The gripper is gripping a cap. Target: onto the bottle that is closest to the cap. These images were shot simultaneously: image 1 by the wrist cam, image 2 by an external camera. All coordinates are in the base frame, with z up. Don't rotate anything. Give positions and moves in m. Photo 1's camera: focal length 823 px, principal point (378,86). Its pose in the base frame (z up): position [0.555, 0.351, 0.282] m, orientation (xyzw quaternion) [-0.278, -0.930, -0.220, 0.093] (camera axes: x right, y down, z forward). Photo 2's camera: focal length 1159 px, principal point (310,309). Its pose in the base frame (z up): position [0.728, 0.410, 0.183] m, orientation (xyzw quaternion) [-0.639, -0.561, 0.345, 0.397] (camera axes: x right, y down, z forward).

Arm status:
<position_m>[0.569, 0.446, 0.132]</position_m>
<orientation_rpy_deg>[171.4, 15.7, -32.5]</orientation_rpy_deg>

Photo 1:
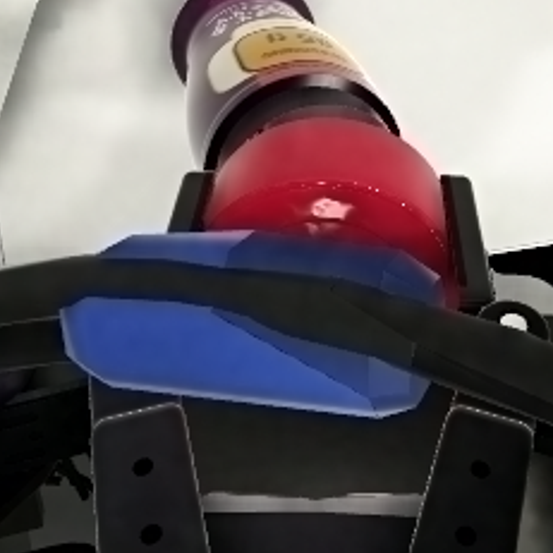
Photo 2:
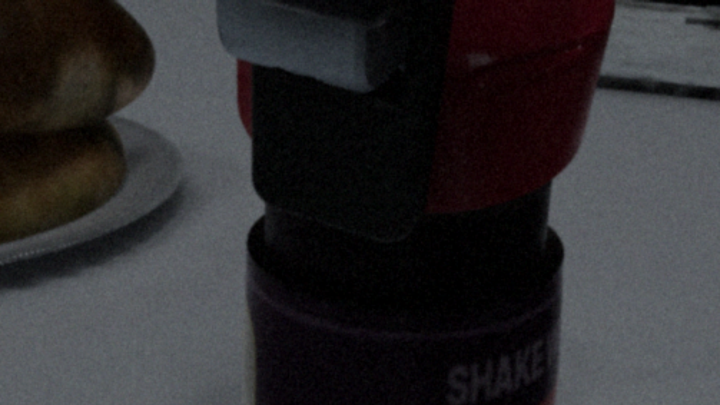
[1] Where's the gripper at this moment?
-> [0.569, 0.446, 0.132]

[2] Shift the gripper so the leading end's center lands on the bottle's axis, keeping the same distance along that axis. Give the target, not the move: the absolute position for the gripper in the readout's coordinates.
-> [0.569, 0.446, 0.132]

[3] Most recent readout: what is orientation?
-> [171.4, 15.7, -32.5]
